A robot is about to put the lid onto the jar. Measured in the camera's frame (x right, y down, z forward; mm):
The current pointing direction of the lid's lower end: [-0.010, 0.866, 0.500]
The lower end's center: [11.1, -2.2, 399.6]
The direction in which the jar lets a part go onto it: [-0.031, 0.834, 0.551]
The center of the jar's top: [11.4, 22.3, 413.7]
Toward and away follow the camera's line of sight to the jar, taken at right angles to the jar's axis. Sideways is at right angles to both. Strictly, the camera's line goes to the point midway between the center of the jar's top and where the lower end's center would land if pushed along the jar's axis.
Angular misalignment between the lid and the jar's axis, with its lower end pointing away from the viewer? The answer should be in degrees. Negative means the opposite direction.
-3
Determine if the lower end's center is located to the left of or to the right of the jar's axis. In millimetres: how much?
1.3 mm left
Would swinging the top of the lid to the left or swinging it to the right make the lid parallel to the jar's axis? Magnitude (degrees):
1 deg right
